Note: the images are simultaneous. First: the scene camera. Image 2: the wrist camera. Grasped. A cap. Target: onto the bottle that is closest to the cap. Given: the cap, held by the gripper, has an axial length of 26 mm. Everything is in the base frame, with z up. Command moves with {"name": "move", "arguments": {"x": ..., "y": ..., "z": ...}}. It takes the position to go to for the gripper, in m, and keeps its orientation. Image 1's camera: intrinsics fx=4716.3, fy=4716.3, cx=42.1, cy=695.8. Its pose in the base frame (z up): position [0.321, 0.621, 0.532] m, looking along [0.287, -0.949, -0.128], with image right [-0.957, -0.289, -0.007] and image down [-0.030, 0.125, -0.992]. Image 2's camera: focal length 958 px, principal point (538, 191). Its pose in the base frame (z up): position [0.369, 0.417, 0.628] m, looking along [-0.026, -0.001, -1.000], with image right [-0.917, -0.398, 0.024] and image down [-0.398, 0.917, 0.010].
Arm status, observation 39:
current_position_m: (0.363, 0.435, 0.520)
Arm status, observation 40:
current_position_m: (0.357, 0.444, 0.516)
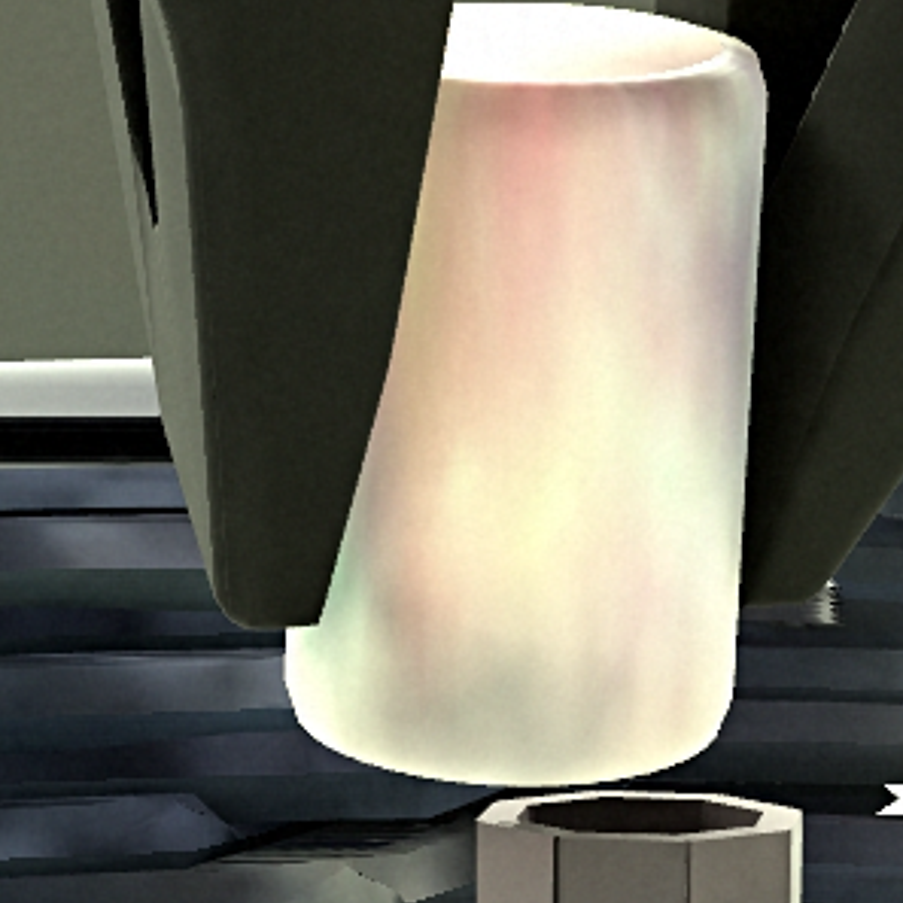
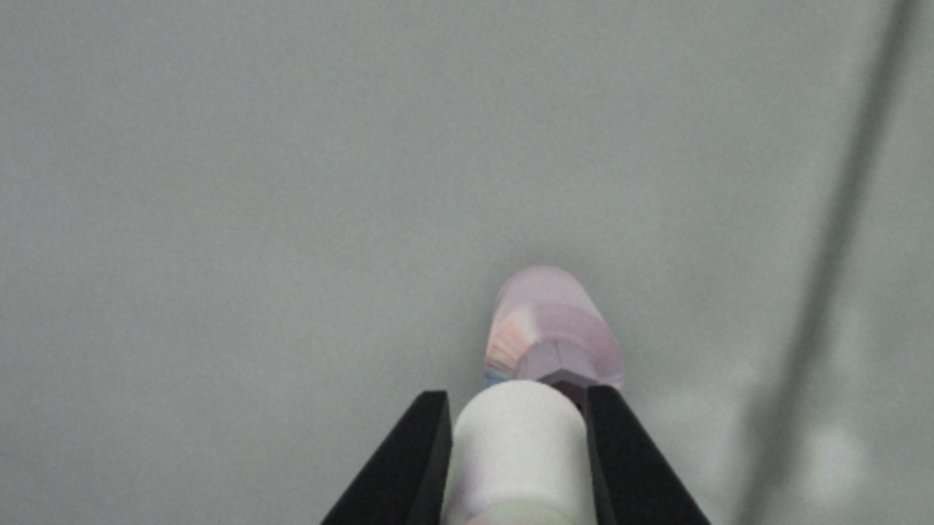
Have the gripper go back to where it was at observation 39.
{"name": "move", "arguments": {"x": 0.363, "y": 0.435, "z": 0.520}}
